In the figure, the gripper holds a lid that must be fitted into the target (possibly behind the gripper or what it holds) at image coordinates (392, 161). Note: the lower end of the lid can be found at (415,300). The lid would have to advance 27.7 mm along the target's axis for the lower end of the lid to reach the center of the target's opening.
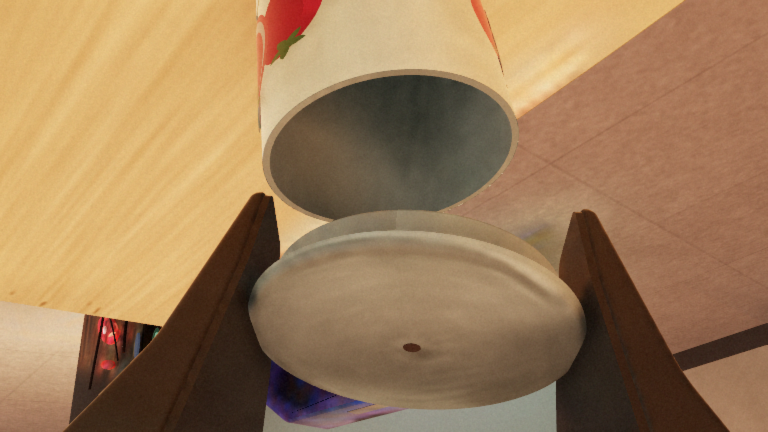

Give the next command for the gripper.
Tilt the lid's tail end 11 deg right and 10 deg away from the camera, pivoting on its leading end. Shift the lid 4 mm away from the camera. Then push it straight in.
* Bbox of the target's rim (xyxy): [269, 74, 511, 223]
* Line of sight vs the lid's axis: 58 deg
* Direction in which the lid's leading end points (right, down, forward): [0.09, -0.77, 0.63]
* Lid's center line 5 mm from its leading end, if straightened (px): (421,332)
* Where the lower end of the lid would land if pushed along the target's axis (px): (390,148)
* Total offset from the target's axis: 4 mm
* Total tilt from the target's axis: 15 deg
